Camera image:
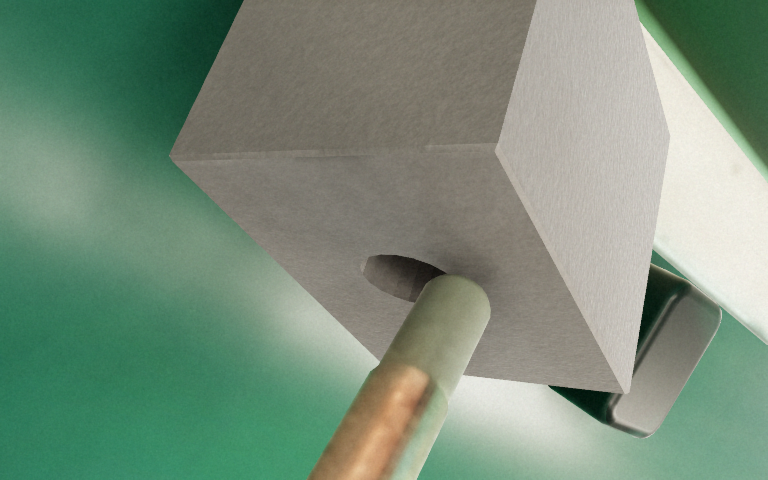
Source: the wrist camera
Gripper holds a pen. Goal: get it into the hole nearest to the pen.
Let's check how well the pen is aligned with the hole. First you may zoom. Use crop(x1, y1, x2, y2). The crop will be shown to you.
crop(350, 70, 760, 480)
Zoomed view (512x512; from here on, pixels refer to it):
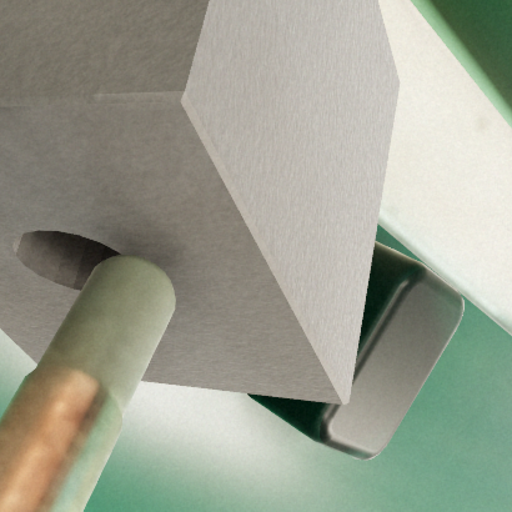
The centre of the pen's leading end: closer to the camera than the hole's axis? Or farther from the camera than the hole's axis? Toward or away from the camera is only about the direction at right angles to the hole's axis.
Closer
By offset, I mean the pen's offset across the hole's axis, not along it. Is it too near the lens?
Yes
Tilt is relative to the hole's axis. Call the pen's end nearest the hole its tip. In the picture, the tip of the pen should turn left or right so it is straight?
left
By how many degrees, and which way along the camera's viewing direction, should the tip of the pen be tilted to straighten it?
19.1° toward the camera
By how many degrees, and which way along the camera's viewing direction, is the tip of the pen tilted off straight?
19.1° away from the camera
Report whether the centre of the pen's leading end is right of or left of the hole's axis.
Right
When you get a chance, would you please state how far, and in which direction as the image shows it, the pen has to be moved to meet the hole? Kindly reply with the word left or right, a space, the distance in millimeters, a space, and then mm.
left 7.3 mm
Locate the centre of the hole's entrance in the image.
(75, 263)
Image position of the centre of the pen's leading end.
(137, 283)
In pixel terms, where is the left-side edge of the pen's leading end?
(96, 265)
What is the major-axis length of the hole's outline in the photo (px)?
130
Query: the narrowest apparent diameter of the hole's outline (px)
52
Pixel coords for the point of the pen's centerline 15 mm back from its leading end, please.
(84, 382)
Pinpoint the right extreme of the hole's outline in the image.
(139, 282)
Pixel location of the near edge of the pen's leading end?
(149, 255)
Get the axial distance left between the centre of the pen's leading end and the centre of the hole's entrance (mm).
4.5
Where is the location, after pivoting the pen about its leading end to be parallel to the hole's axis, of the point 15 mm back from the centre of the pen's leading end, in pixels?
(102, 413)
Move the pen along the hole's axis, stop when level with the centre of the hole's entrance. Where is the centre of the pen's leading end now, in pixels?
(146, 248)
